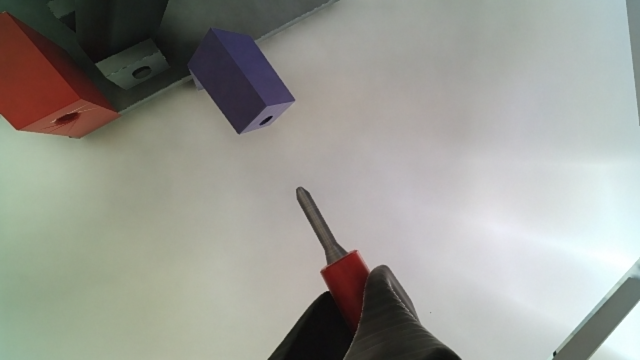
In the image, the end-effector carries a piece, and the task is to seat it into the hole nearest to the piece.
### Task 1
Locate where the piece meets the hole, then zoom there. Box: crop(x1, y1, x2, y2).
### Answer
crop(170, 110, 370, 310)
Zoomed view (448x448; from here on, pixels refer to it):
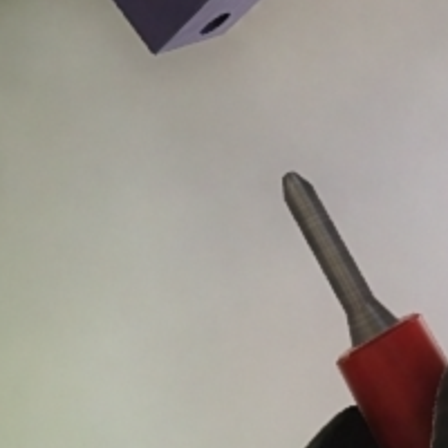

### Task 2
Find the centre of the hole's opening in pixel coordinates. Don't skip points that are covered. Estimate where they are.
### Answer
(215, 23)

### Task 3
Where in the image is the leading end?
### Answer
(287, 174)

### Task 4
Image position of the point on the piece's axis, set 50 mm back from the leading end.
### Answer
(427, 426)

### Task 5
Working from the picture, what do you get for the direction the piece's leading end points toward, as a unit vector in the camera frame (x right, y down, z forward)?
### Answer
[-0.49, -0.84, 0.23]

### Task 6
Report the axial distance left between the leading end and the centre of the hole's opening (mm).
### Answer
31.7 mm

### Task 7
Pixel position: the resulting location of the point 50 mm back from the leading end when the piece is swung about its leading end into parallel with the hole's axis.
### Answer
(438, 381)

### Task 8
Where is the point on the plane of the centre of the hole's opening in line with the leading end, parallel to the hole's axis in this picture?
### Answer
(186, 35)

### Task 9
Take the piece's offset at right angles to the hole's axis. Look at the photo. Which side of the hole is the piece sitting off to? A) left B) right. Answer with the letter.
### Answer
A

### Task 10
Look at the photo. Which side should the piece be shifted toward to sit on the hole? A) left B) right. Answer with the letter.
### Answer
B

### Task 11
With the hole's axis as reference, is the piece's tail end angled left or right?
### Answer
Left

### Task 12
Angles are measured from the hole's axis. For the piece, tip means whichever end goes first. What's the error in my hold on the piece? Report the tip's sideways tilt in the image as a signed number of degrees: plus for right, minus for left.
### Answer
6.5°

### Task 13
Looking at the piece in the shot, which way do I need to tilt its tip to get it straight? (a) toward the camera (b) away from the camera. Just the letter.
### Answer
a

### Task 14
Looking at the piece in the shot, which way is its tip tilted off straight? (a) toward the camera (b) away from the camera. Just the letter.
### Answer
b
